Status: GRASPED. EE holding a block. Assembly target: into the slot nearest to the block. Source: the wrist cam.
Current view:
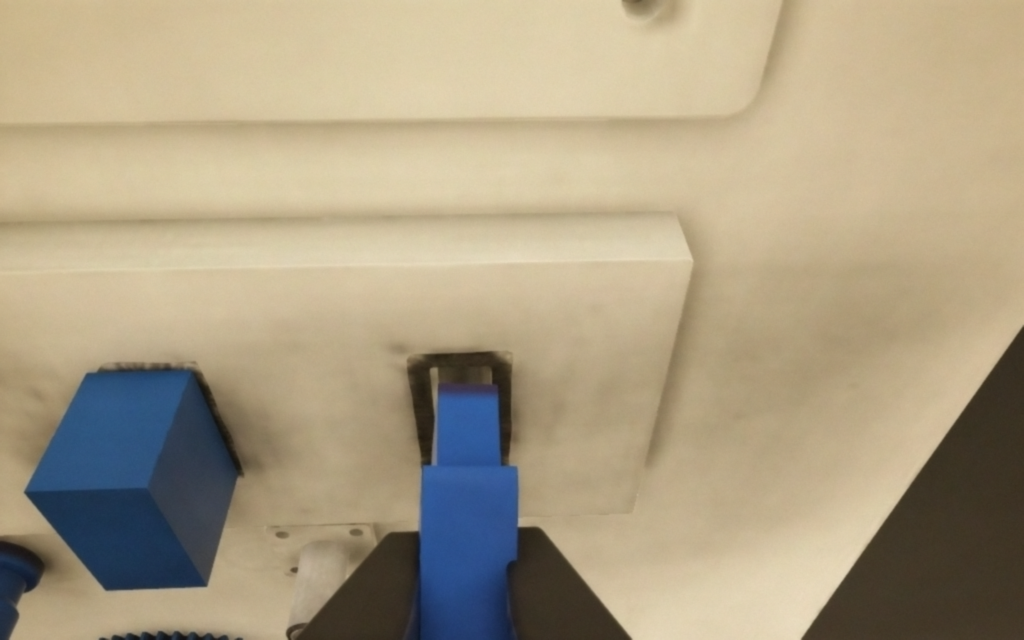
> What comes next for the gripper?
Tilt the block's rear end 12° to the near side, pivoting on its leading end. Roll it 6° counterclockwise, as seen from its rear end. Move the block 5 mm to the far side. Then slide it straight in.
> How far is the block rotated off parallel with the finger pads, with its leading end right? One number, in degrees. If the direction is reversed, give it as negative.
0
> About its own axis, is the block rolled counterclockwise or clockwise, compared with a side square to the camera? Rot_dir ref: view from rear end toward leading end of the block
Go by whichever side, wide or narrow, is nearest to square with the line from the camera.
clockwise
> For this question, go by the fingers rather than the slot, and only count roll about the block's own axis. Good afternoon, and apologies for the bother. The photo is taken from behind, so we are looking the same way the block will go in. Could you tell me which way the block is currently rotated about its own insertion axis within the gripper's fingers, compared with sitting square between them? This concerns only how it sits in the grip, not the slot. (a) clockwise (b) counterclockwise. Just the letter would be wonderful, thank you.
a
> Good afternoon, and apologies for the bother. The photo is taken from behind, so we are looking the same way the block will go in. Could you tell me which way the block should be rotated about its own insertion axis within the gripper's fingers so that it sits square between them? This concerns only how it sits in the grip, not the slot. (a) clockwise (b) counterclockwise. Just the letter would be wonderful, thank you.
b
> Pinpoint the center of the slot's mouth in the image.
x=463, y=418
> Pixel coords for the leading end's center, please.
x=461, y=421
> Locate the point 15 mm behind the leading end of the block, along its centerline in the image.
x=462, y=550
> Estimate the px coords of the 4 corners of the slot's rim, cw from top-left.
x=428, y=367, x=492, y=365, x=493, y=462, x=438, y=464
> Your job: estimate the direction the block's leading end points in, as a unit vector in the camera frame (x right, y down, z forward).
[-0.05, -0.83, 0.56]
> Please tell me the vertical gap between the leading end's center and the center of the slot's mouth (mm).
4
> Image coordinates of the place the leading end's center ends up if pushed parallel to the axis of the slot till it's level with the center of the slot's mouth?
x=462, y=394
